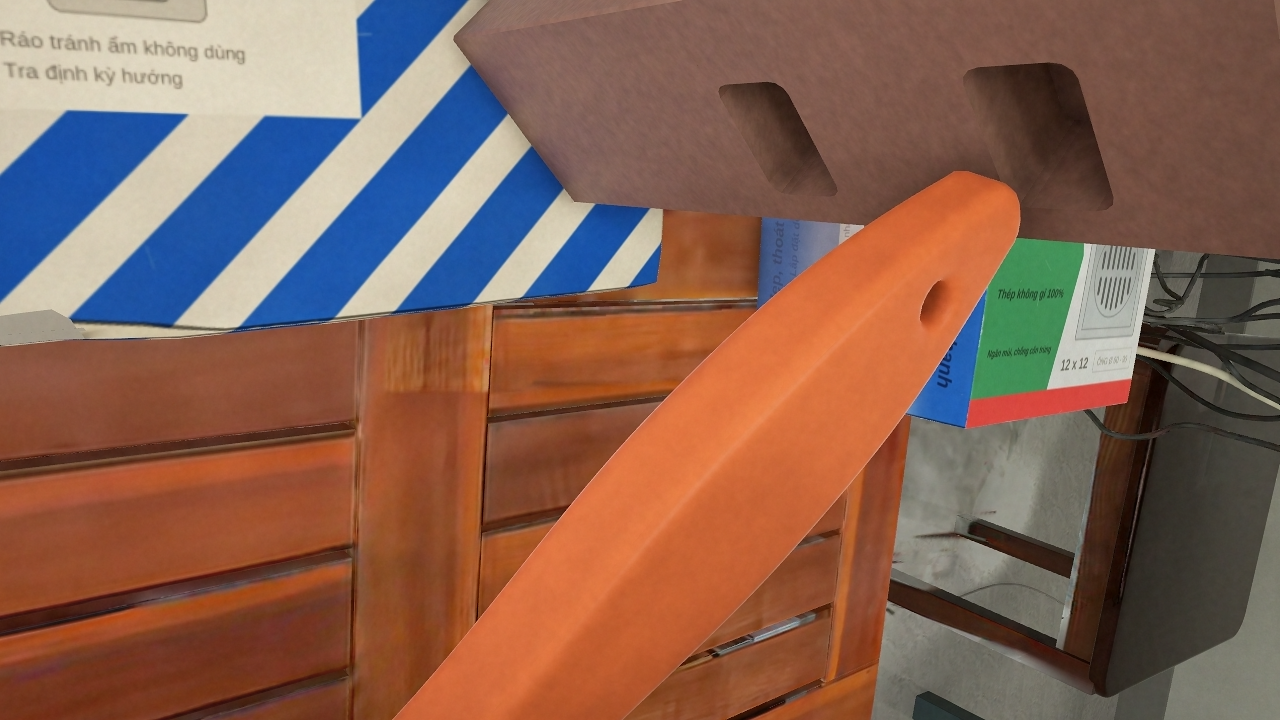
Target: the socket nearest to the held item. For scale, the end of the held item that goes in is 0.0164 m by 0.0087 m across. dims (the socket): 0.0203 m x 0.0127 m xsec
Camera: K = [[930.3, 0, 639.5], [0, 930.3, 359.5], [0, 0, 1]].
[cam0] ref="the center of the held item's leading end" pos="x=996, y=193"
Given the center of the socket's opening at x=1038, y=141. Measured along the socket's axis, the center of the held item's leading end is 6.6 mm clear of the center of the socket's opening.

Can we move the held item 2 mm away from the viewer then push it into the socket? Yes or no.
No. That move goes the wrong way. Swing the held item's back end 8° to the right and 6° toward the viewer, pivoting on its leading end. Roll it 10° anticlockwise, as seen from its back end. Shift the held item 2 mm toward the viewer. Then guide it straight in.
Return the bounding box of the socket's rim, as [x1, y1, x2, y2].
[957, 60, 1118, 212]
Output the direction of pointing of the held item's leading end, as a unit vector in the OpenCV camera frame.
[0.69, -0.70, 0.18]
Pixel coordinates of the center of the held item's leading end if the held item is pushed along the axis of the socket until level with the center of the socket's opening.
x=1024, y=151
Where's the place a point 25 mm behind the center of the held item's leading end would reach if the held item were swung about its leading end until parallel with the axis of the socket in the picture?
x=881, y=366
